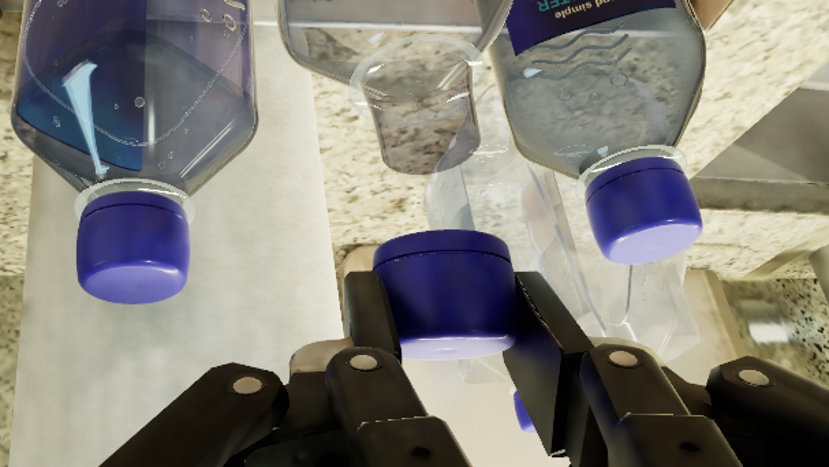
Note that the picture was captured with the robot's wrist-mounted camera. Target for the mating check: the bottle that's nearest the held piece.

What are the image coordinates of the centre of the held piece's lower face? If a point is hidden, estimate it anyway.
(440, 249)
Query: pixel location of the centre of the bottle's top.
(430, 148)
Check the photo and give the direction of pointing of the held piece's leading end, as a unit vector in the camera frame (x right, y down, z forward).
[-0.02, -0.95, 0.32]
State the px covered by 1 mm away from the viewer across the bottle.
2.4
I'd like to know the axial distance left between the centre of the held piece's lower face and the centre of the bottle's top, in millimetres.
24.7 mm
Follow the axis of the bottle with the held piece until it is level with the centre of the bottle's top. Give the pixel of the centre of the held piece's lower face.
(421, 155)
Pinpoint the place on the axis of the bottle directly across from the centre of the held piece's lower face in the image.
(450, 243)
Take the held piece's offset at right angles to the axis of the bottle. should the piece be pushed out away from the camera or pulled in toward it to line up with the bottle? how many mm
pulled in toward the camera, 2.2 mm
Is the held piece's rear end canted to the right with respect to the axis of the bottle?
no
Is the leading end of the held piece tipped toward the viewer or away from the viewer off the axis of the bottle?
toward
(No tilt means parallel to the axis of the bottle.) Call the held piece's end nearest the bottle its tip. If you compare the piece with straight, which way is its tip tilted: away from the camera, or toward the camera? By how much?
Toward the camera, 8 degrees
